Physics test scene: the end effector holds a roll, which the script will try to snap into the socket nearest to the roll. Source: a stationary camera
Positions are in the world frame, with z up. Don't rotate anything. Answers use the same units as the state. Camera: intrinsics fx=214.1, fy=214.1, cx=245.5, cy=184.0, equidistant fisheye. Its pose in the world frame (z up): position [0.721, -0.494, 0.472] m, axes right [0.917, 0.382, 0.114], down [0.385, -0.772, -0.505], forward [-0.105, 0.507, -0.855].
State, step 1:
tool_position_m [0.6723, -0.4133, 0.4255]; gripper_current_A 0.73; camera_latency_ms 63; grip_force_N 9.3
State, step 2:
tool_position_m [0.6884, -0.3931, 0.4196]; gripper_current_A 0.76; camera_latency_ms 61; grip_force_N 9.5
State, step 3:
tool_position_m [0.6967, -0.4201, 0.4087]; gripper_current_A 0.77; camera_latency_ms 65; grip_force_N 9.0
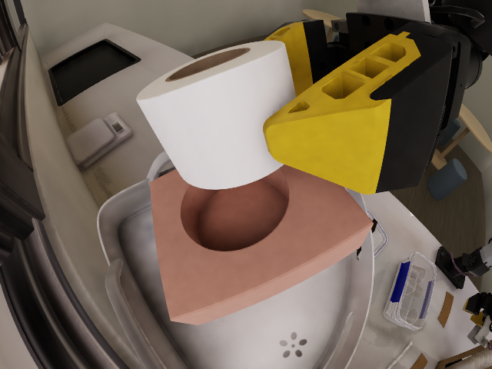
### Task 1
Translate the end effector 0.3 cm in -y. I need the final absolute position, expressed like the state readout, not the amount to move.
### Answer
[0.6967, -0.4231, 0.4087]
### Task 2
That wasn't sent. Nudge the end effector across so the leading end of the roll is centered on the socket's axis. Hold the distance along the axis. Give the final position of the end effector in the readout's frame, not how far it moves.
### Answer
[0.6918, -0.4352, 0.4067]
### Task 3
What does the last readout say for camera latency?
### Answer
65 ms
